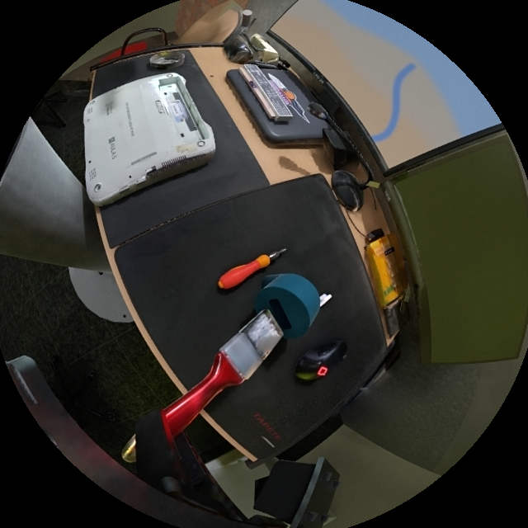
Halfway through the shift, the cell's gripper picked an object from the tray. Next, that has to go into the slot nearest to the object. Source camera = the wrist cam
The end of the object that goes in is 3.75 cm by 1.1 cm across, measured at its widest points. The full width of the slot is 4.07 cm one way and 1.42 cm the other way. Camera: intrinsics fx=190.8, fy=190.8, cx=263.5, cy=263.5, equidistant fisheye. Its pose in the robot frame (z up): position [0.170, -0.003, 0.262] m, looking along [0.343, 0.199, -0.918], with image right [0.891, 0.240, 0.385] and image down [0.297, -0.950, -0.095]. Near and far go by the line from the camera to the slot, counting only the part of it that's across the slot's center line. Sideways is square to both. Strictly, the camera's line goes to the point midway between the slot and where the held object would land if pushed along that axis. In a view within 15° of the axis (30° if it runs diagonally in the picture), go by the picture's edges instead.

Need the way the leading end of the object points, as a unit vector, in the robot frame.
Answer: [0.64, 0.59, -0.49]
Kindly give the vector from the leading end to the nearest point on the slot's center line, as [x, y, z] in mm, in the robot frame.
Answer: [-0.5, 6.3, 7.4]
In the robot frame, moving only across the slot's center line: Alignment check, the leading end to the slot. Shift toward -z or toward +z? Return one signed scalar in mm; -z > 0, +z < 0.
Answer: -7.4
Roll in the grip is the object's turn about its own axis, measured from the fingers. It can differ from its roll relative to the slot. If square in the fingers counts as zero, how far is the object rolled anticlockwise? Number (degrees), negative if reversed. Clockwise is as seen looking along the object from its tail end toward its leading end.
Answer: 6
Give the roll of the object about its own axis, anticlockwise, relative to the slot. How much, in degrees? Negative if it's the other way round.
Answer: 6
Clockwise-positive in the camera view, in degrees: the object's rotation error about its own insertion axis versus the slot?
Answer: -6°
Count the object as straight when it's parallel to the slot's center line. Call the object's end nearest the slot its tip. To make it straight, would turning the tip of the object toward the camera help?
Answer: Yes
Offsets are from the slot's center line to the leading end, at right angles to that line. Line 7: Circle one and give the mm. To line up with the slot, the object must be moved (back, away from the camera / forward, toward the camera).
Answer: Forward, toward the camera, 9.7 mm
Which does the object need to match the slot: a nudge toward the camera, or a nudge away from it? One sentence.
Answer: It needs a nudge toward the camera.
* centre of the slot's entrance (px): (280, 314)
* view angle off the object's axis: 47°
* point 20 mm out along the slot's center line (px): (271, 324)
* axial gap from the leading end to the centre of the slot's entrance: 5.9 mm
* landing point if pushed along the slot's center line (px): (276, 319)
